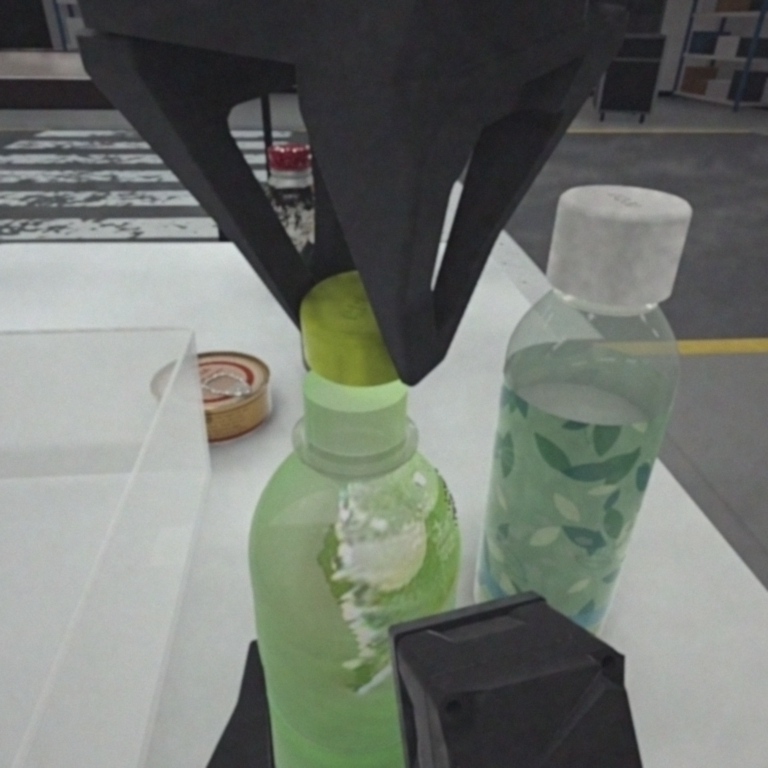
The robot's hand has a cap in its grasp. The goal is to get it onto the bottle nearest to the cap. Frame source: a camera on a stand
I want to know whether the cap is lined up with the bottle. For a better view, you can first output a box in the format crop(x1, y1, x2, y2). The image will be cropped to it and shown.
crop(240, 230, 460, 450)
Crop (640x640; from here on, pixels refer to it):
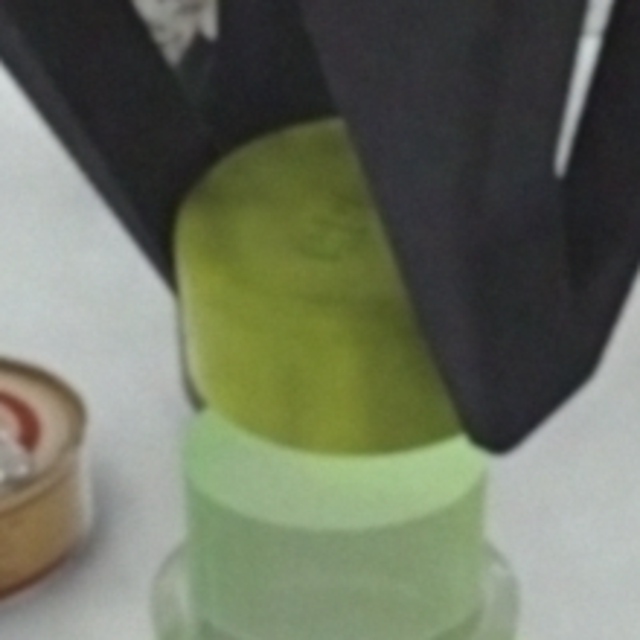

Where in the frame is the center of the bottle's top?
[335, 444]

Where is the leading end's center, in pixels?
[364, 340]

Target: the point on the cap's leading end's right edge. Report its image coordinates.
[540, 334]

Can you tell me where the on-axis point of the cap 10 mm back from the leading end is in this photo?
[359, 244]

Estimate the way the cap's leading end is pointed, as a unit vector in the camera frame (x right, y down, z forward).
[0.02, 0.75, 0.66]

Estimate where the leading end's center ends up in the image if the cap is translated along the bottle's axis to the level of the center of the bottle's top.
[364, 397]

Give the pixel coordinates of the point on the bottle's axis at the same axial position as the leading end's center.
[335, 385]

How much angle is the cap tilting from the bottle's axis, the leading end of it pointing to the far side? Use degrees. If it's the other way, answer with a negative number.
10

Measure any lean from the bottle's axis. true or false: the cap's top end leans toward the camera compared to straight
true

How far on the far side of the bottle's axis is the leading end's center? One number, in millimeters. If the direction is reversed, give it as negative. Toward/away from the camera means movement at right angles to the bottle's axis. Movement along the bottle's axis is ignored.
8

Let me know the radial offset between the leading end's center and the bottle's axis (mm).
8
